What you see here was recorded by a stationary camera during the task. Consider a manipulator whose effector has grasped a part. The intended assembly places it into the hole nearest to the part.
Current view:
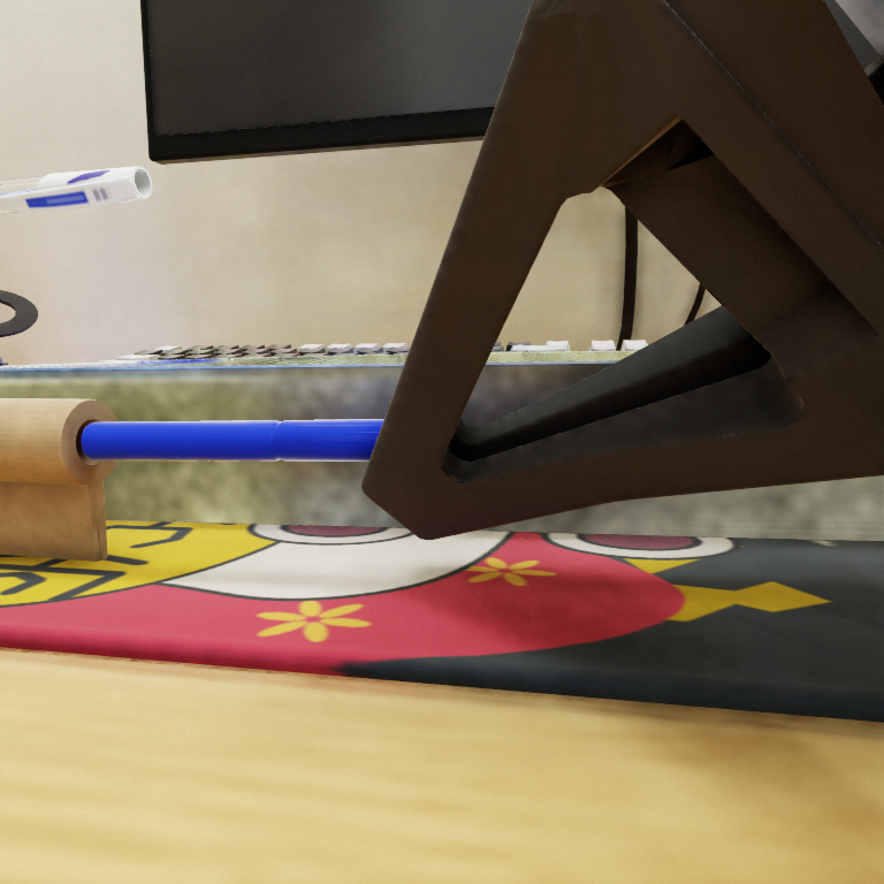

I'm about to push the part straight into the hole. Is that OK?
No. Tilt the part's back end 6° to the near side, pivoting on its leading end. Shift the part 2.8 mm to the far side. Then guide it straight in.
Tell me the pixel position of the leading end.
(92,441)
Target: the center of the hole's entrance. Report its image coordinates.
(92,442)
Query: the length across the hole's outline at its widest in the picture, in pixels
46 px
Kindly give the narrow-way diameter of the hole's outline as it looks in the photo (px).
33 px
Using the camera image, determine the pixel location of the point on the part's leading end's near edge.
(80,441)
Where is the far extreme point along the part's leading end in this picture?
(104,441)
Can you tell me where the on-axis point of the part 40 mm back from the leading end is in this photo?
(317,440)
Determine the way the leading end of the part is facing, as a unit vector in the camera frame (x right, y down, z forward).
[-0.98, 0.00, 0.17]
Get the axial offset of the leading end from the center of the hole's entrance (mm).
2.3 mm
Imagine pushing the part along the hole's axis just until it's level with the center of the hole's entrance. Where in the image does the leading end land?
(81,441)
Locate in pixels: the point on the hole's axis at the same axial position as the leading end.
(103,442)
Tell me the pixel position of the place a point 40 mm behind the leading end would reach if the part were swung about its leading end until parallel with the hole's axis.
(307,447)
